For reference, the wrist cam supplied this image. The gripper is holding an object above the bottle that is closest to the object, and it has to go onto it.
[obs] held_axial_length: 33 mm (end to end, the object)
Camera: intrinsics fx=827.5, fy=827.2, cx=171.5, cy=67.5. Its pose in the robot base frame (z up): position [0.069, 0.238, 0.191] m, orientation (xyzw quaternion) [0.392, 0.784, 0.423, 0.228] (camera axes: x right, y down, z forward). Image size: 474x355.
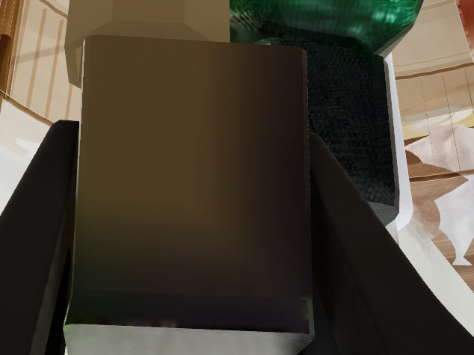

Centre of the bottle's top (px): [146, 68]
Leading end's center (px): [186, 99]
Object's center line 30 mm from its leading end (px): [181, 322]
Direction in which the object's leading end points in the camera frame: [0.03, -0.87, 0.49]
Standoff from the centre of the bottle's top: 3.1 mm
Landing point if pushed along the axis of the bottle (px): [186, 80]

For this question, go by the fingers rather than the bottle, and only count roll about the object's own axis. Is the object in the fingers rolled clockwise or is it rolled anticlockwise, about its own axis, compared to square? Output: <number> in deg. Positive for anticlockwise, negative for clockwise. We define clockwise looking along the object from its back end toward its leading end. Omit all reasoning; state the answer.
0

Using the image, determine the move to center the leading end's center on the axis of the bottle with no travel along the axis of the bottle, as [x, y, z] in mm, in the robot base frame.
[0.9, -6.1, 0.0]

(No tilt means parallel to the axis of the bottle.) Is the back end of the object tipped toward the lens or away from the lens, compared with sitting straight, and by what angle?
Away from the lens, 3°

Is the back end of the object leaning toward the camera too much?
No

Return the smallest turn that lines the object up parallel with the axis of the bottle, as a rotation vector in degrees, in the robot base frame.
[2, -2, 0]

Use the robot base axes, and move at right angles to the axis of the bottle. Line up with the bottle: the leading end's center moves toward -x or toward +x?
+x

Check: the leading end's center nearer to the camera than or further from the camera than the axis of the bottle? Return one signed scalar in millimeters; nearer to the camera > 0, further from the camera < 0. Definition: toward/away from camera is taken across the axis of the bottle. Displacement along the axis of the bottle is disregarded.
-2.7

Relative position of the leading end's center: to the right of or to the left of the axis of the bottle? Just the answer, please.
Right

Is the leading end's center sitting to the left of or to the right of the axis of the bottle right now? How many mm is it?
Right, 5.5 mm

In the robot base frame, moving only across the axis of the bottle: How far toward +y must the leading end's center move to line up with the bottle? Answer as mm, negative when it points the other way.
-6.1

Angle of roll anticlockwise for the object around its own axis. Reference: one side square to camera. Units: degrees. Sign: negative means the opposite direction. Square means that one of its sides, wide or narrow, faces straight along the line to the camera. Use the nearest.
-5

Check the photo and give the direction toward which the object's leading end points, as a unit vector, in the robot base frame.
[-0.04, -0.03, -1.00]
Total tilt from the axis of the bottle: 3 deg
